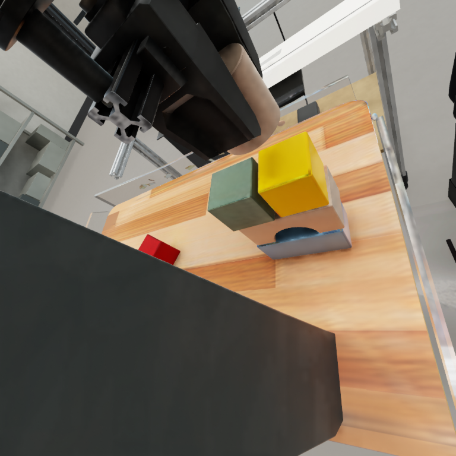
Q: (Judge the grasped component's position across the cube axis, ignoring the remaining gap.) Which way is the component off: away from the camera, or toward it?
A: away

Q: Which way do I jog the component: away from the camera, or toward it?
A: toward

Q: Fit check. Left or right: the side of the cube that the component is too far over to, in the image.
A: Left

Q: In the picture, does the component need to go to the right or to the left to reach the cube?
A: It needs to go to the right.
